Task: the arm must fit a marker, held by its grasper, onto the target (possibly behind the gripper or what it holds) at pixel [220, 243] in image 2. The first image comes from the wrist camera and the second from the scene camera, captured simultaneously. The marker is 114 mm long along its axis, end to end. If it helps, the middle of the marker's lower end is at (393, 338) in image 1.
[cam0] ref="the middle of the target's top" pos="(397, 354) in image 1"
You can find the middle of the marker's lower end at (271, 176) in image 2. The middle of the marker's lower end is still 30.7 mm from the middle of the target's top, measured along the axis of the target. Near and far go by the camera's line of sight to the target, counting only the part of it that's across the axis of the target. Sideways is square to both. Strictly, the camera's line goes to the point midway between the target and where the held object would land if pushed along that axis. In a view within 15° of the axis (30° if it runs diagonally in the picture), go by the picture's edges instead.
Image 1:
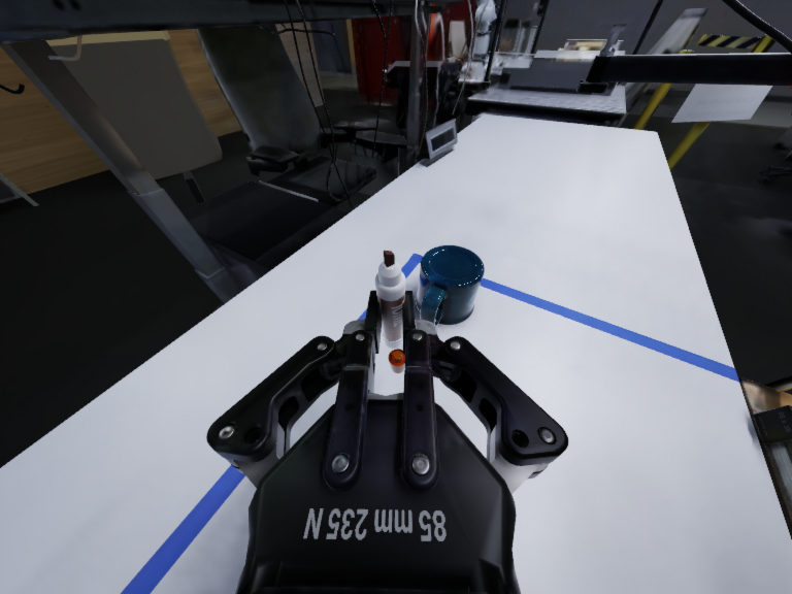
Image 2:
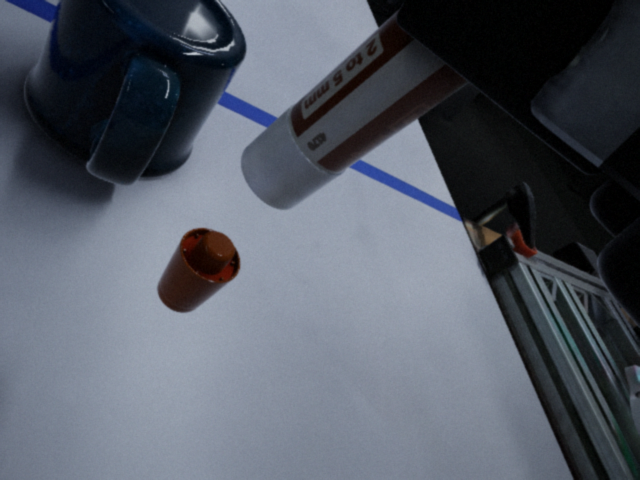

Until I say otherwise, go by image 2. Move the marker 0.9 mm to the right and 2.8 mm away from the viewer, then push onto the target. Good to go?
Not yet. Tilt the marker's rear end 9° to the left and 4° away from the viewer, pivoting on its lower end. Then make that move, and guide it straight on.
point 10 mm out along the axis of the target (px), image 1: (397, 349)
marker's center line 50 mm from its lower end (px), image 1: (392, 312)
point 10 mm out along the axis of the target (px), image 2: (237, 223)
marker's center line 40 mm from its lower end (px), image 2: (405, 69)
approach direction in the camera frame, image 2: [-0.59, 0.56, 0.58]
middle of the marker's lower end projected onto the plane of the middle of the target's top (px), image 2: (213, 247)
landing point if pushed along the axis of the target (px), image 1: (394, 355)
